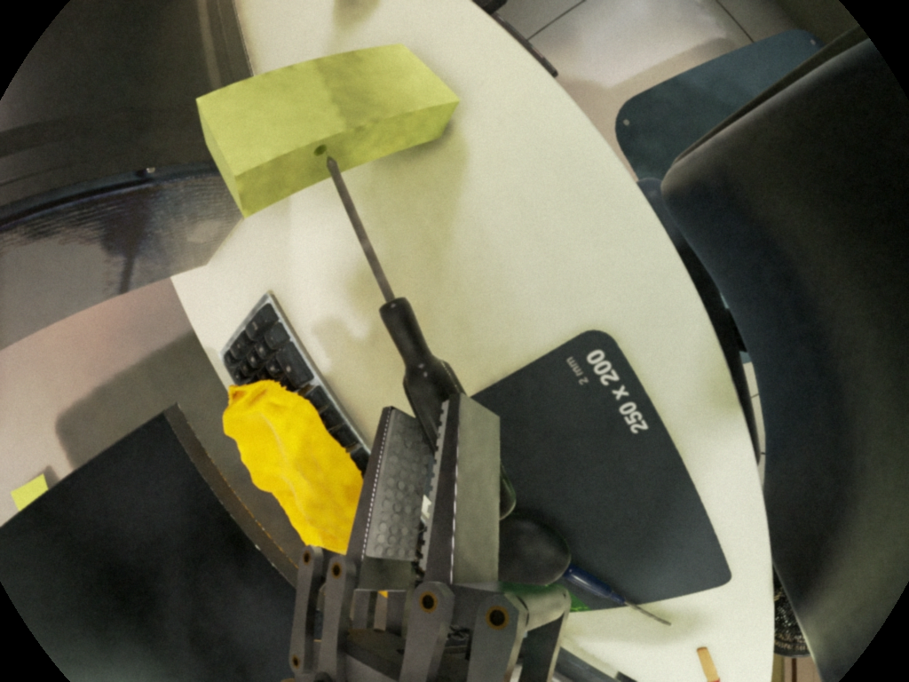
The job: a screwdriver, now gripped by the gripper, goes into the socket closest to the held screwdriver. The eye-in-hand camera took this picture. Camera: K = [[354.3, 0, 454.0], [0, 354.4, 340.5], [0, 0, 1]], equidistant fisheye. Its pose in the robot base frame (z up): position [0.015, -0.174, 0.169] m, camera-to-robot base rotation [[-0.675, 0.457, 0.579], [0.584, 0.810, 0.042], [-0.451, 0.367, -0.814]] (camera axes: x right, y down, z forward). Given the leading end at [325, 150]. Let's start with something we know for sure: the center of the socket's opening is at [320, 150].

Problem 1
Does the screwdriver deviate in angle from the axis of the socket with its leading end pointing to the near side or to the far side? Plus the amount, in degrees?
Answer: 6° to the near side

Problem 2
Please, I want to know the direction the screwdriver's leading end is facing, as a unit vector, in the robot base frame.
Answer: [-0.22, -0.98, -0.03]

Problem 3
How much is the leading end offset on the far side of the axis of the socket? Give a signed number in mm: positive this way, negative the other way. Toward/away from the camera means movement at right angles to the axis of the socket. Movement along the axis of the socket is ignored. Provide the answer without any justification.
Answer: 0.1

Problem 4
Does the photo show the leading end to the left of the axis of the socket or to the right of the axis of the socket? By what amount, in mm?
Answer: 1.6 mm right

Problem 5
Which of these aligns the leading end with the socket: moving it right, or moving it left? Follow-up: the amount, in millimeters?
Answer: 1.6 mm left

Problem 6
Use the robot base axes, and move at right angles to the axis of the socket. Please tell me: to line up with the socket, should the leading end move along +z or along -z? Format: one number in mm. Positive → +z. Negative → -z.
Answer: 1.0

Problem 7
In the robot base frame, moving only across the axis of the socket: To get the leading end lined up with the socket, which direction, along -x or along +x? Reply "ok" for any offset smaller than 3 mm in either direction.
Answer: ok

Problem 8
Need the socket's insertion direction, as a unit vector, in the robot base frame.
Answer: [0.00, -1.00, 0.00]

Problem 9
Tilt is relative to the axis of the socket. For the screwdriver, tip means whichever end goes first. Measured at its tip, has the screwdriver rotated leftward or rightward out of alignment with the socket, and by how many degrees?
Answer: Rightward, 11°

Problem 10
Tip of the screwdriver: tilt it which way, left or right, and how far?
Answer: 11° to the left

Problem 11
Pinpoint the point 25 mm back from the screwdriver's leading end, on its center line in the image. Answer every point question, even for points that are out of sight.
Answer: [348, 204]

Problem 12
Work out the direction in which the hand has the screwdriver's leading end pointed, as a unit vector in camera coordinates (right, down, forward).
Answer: [-0.41, -0.90, -0.14]

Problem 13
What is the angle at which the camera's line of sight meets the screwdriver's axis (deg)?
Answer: 61

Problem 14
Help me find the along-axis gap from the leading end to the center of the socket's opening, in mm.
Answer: 1.7

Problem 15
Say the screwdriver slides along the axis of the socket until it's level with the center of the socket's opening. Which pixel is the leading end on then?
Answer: [323, 147]

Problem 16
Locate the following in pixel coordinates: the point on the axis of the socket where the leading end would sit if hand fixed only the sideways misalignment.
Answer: [322, 153]
